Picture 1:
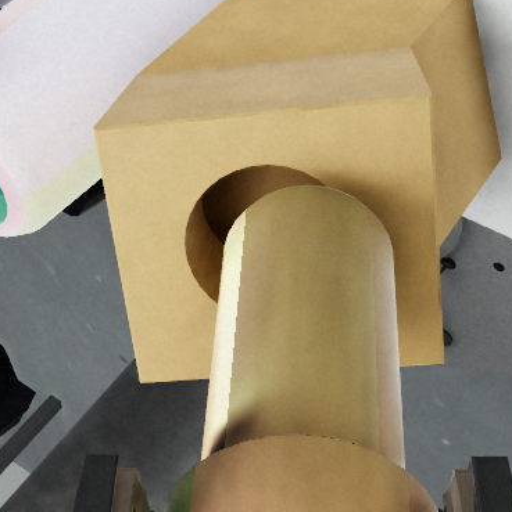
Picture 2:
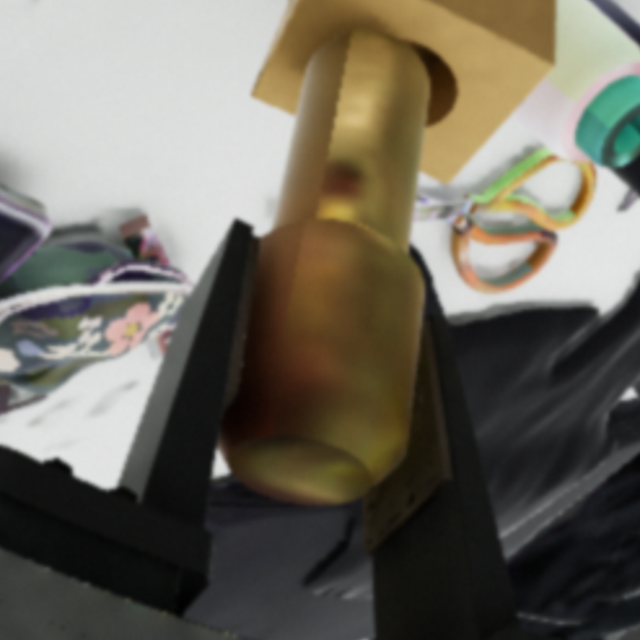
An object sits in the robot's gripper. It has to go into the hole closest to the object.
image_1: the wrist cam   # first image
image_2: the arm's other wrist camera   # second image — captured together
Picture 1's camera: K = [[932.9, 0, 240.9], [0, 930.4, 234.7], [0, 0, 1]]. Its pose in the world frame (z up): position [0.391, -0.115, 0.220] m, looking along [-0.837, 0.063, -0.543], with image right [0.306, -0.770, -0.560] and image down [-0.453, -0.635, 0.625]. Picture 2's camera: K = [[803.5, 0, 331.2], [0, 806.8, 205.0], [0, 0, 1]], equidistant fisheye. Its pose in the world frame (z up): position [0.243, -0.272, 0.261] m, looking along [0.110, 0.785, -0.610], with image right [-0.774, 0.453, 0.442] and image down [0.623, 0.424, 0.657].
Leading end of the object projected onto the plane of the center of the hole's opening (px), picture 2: (370, 72)
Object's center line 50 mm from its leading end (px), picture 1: (303, 431)
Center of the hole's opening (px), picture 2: (394, 86)
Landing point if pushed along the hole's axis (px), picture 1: (308, 246)
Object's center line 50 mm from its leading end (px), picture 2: (346, 210)

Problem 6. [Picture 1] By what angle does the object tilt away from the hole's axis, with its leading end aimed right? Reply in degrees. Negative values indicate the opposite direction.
-1
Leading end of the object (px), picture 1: (308, 253)
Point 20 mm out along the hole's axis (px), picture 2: (382, 139)
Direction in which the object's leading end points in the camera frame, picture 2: [0.13, -0.68, 0.72]
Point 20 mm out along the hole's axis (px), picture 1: (263, 288)
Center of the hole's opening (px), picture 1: (269, 245)
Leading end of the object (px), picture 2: (368, 80)

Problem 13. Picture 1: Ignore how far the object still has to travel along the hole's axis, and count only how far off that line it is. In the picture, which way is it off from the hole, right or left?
right

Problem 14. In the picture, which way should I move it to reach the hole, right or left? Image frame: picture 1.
left
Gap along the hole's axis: 3 mm

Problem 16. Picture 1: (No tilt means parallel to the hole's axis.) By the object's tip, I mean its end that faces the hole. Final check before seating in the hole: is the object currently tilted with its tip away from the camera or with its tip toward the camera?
It is tilted with its tip 10° toward the camera.

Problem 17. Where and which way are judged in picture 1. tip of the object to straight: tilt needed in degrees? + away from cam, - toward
+10°
